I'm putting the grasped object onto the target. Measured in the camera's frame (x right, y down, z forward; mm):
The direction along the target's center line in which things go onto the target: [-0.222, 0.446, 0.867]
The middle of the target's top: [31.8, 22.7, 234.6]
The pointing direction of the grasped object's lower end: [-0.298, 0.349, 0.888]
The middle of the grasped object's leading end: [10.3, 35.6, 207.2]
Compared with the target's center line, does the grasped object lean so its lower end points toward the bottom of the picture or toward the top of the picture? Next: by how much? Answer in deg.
up, 5.5°

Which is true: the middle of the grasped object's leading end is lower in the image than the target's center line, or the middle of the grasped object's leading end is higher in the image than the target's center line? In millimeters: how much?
lower, 24.1 mm

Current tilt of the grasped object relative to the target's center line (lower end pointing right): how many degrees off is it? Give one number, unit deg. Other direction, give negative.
-4.6

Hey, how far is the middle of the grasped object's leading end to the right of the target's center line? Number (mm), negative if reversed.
-25.0
